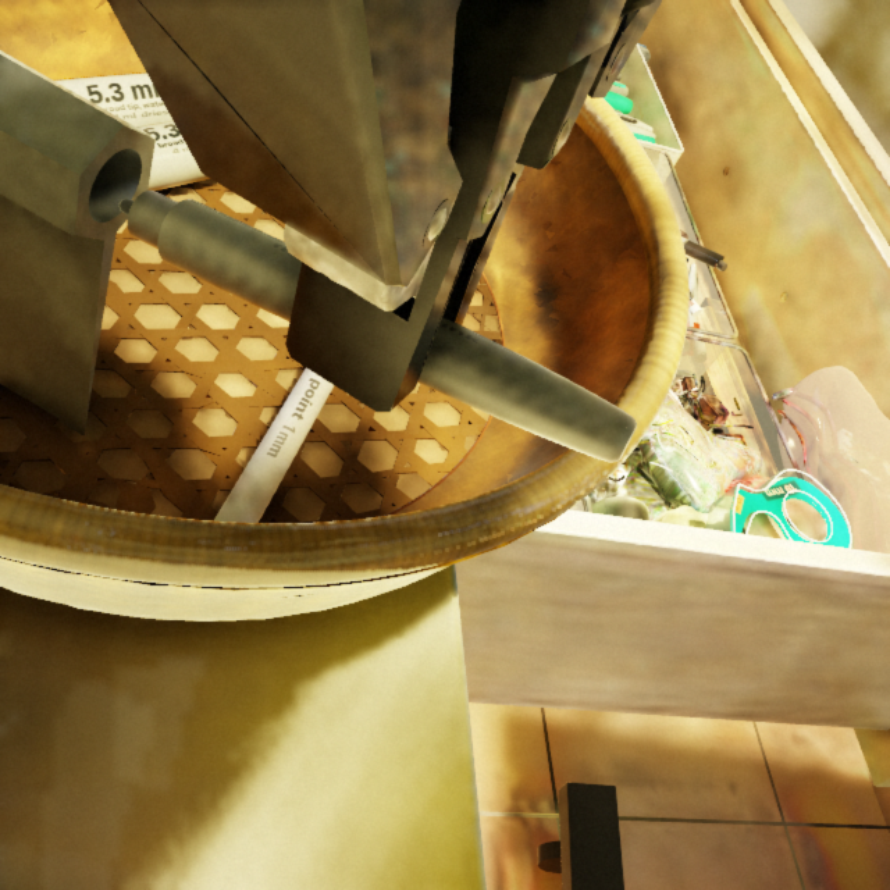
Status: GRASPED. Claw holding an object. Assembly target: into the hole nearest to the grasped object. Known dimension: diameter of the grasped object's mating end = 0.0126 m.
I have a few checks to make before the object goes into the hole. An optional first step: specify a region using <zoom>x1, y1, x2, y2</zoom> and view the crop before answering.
<zoom>10, 10, 400, 400</zoom>
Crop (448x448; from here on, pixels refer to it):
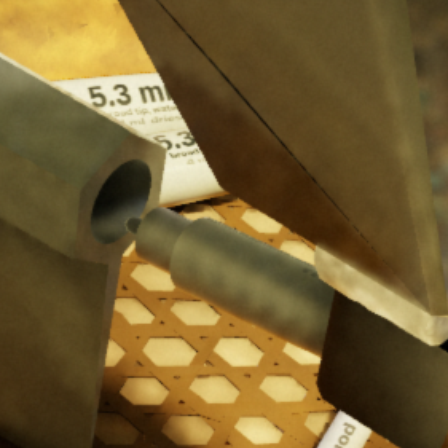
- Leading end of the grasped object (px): (127, 222)
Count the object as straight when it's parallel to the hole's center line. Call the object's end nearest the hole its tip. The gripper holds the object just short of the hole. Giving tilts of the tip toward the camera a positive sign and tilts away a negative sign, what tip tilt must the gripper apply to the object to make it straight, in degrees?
+9°
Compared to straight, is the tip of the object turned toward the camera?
No
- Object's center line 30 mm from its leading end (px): (284, 298)
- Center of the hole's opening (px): (121, 202)
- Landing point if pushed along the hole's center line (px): (117, 216)
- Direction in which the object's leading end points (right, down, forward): [-0.87, -0.44, 0.22]
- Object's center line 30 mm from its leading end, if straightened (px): (290, 314)
